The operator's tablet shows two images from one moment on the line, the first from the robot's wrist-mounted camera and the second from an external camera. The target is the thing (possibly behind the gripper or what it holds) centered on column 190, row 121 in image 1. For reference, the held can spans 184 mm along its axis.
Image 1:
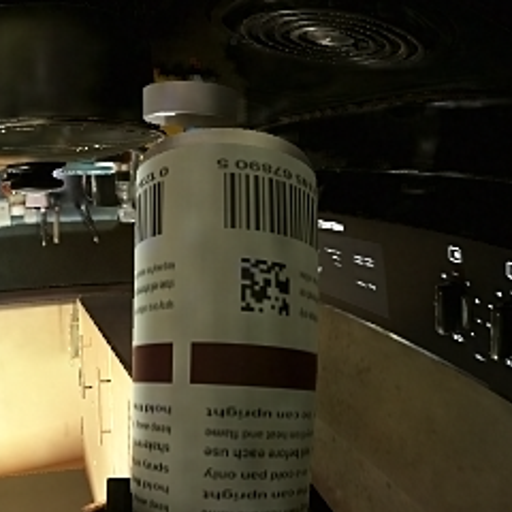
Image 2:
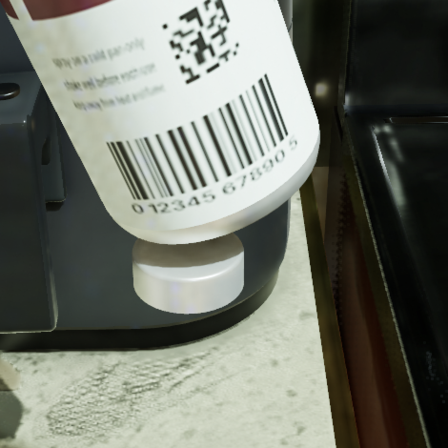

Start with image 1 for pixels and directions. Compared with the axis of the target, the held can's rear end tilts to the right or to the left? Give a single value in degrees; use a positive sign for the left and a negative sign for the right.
-2
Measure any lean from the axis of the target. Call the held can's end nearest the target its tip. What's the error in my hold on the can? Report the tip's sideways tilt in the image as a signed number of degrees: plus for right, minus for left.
-2°
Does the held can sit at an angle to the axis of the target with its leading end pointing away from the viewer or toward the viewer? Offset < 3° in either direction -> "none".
away
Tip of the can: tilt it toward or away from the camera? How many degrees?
Toward, 20°
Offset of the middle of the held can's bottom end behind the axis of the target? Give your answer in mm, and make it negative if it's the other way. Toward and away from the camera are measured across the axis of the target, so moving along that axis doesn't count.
10
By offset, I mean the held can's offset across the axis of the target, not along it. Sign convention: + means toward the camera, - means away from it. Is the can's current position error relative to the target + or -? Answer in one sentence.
The error is -.
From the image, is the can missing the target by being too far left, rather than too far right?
No
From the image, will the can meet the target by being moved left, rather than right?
Yes
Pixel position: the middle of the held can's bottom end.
[226, 163]
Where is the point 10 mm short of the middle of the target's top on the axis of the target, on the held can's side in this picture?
[189, 154]
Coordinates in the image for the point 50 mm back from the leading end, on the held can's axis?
[226, 321]
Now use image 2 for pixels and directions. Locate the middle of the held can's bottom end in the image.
[215, 177]
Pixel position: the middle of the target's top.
[187, 247]
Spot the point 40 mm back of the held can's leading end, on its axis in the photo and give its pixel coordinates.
[153, 31]
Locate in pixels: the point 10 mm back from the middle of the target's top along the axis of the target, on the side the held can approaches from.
[186, 210]
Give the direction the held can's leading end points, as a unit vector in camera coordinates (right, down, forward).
[0.41, 0.76, 0.50]
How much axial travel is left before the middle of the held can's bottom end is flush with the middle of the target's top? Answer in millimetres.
11 mm
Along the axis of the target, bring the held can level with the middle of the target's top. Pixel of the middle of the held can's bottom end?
[215, 218]
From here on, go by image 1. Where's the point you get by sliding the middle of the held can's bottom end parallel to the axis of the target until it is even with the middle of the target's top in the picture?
[226, 128]
